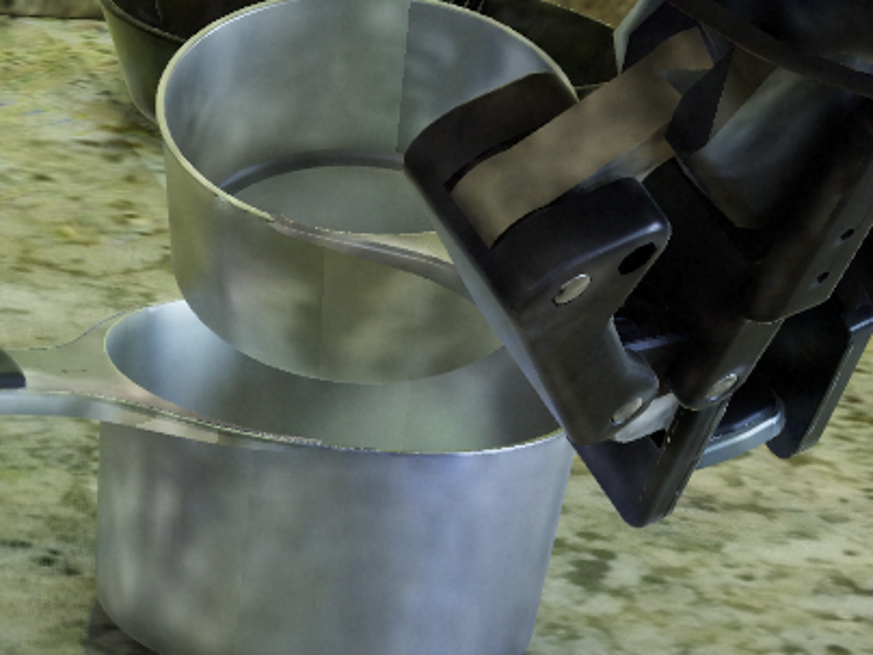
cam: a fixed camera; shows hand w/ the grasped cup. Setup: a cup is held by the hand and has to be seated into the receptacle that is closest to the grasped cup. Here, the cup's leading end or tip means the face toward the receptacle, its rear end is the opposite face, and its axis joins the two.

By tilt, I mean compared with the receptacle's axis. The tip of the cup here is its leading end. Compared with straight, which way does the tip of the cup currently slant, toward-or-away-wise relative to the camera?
Away from the camera

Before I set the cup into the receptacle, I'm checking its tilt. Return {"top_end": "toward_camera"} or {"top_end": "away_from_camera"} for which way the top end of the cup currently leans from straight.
{"top_end": "toward_camera"}

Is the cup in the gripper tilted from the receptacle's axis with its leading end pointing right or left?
right

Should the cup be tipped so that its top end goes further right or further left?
right
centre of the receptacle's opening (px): (345, 367)
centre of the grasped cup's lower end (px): (358, 270)
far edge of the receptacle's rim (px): (354, 299)
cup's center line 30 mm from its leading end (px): (369, 130)
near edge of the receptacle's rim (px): (335, 444)
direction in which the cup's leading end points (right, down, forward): [-0.09, 0.81, 0.58]
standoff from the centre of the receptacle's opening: 18.2 mm
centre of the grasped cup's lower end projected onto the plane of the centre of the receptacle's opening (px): (345, 369)
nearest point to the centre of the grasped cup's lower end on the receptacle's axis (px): (359, 268)
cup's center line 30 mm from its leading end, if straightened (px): (381, 103)
